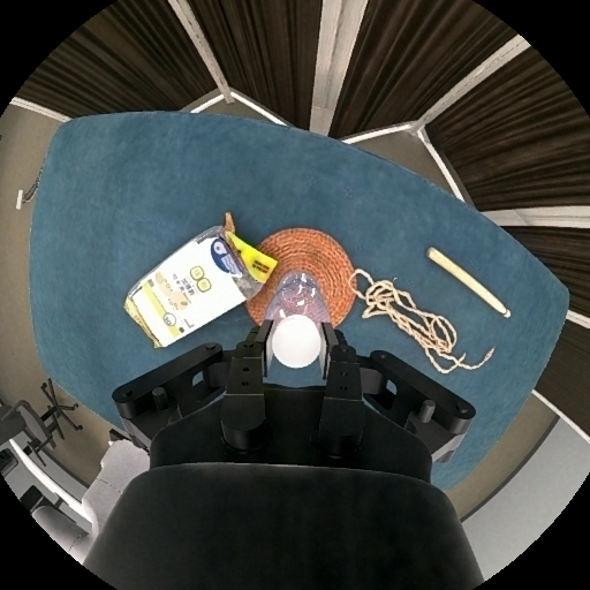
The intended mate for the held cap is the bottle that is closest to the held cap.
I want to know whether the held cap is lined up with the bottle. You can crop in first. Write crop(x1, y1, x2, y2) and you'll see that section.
crop(230, 280, 350, 400)
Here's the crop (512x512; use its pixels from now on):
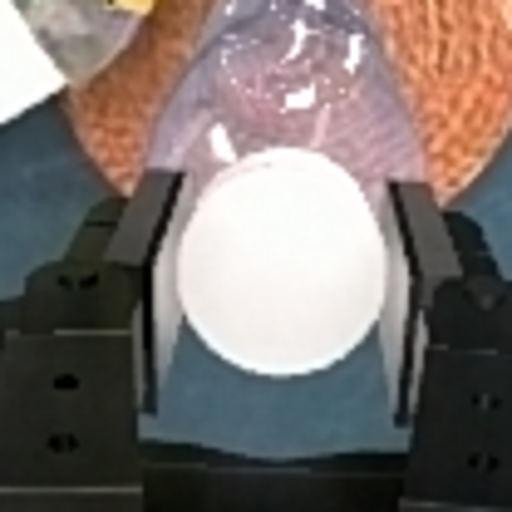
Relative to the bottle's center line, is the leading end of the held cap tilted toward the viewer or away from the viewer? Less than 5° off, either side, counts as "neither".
Away
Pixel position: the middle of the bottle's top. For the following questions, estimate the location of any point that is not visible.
[282, 236]
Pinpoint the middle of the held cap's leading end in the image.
[282, 265]
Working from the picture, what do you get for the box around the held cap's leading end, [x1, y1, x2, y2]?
[181, 164, 384, 364]
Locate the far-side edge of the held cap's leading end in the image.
[279, 364]
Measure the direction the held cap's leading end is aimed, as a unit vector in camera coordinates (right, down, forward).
[0.01, 0.10, 1.00]
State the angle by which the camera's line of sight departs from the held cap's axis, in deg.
6°
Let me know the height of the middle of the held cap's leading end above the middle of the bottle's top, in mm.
11.5 mm
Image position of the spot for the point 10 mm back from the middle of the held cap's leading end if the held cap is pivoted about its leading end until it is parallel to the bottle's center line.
[282, 293]
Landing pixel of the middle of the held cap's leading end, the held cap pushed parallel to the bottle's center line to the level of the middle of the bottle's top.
[283, 236]
